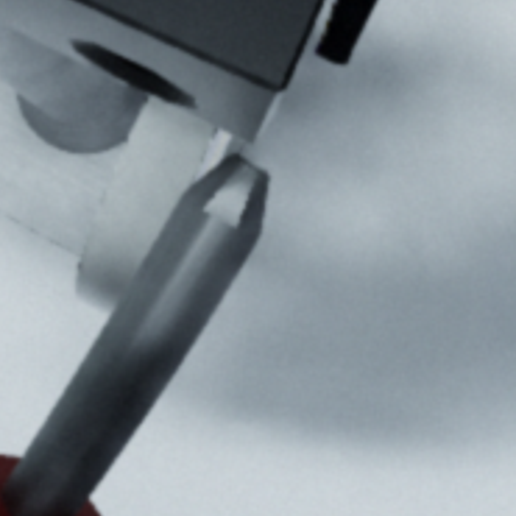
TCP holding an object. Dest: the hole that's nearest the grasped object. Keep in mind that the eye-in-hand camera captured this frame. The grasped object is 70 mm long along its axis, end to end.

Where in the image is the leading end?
(251, 162)
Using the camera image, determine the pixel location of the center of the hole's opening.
(136, 70)
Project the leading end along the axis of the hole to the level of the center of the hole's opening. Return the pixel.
(261, 139)
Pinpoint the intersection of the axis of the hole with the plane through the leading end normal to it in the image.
(123, 93)
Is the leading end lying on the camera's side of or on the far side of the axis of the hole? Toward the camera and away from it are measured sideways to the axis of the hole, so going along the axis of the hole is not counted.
far side
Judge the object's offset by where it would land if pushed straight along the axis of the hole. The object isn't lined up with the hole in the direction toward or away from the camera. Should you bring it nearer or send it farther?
Nearer
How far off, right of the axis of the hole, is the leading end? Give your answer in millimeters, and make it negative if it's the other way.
9.5
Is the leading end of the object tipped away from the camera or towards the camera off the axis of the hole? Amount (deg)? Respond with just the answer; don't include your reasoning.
towards, 12°
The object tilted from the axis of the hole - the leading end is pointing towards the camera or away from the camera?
towards
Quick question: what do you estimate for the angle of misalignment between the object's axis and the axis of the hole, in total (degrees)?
12°
